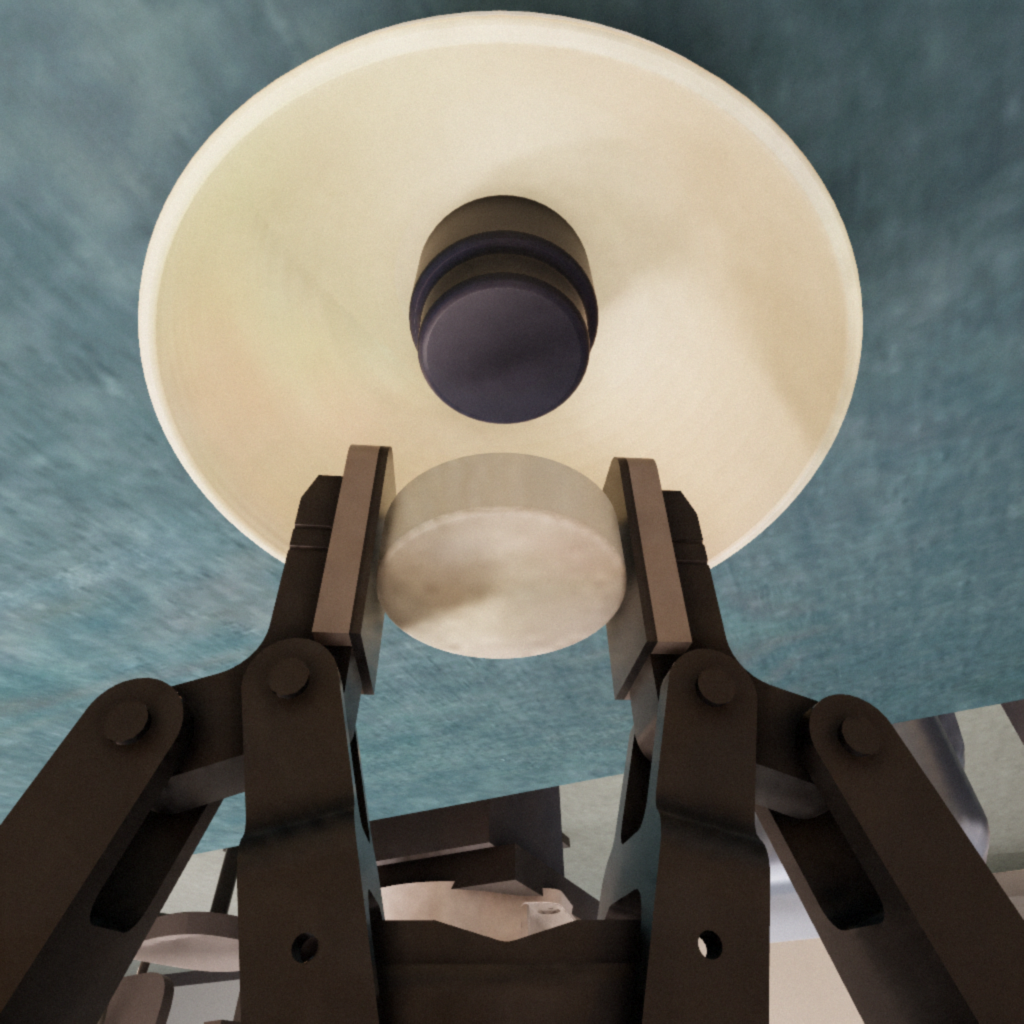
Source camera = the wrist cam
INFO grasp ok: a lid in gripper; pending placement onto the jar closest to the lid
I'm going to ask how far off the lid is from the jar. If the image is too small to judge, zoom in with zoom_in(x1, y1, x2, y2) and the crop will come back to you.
zoom_in(190, 180, 730, 720)
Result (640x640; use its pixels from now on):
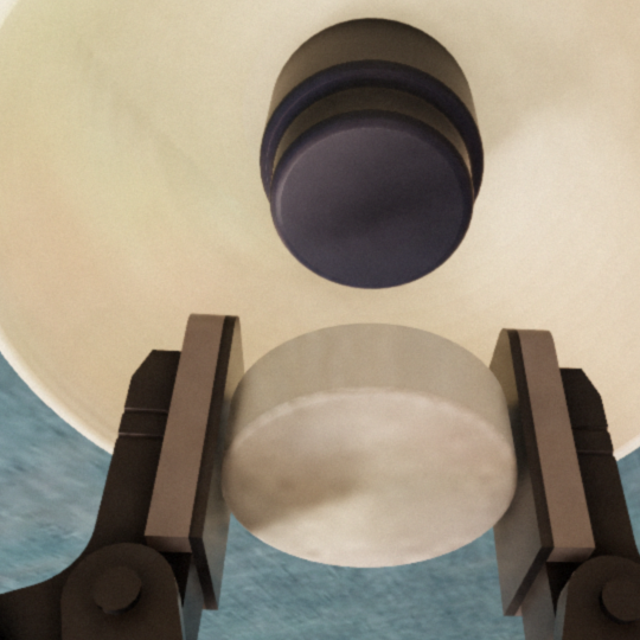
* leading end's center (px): (368, 422)
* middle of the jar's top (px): (371, 213)
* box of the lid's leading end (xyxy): [230, 319, 506, 502]
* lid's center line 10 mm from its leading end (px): (369, 478)
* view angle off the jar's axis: 33°
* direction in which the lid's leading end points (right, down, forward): [-0.02, -0.73, 0.68]
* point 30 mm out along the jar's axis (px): (372, 333)
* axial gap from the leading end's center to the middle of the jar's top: 0.0366 m
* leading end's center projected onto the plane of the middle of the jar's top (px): (369, 268)
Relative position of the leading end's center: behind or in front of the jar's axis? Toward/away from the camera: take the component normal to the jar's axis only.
behind
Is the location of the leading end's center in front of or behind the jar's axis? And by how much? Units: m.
0.0115 m behind
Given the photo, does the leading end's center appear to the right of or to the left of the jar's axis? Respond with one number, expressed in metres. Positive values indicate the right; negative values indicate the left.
-0.0004
